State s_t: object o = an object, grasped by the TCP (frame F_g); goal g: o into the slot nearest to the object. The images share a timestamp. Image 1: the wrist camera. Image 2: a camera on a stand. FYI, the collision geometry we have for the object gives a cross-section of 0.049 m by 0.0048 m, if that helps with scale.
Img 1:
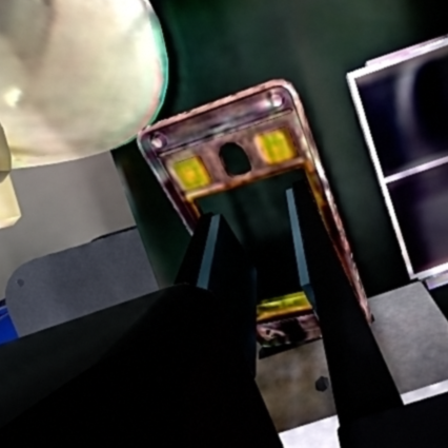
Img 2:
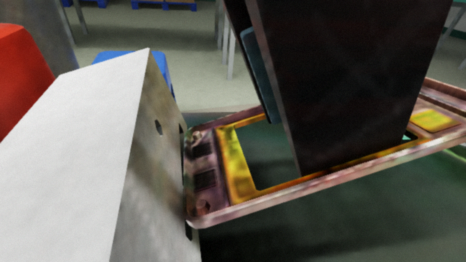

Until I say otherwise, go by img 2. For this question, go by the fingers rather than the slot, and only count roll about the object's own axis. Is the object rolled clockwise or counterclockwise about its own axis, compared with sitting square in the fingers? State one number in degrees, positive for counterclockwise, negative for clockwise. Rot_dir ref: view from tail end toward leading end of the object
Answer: -9

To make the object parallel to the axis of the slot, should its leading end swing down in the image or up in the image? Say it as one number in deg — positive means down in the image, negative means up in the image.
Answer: 0

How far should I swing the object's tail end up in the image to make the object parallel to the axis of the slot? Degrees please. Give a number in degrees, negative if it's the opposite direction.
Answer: 0

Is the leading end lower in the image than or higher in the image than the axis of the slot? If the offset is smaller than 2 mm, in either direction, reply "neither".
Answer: neither

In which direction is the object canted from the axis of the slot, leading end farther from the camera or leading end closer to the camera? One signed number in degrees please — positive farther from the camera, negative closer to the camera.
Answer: 1

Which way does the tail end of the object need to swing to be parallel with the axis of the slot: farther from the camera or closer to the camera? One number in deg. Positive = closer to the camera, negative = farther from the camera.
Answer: -1

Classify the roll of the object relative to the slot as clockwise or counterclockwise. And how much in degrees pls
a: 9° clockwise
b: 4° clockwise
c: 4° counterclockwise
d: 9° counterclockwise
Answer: a

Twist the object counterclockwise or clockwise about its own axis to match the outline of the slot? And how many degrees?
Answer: counterclockwise, 9°

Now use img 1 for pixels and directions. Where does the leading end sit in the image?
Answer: (315, 333)

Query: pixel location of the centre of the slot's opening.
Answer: (315, 335)

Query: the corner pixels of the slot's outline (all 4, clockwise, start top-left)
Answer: (259, 348), (371, 310), (375, 321), (258, 360)

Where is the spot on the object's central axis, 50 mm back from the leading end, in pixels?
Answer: (269, 235)

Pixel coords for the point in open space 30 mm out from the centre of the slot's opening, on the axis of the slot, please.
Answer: (289, 280)

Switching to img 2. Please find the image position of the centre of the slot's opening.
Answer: (184, 169)

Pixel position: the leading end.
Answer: (185, 169)

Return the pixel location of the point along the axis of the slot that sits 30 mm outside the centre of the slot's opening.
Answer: (264, 143)

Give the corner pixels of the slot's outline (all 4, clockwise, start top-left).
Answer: (178, 121), (183, 130), (192, 243), (185, 235)

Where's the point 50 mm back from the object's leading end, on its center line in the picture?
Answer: (319, 125)

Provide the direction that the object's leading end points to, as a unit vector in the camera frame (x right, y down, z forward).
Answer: [-0.95, 0.31, -0.01]

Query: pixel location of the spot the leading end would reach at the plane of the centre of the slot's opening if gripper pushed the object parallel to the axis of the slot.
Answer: (184, 169)

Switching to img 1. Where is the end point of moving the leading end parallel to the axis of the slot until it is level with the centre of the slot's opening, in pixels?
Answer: (315, 334)
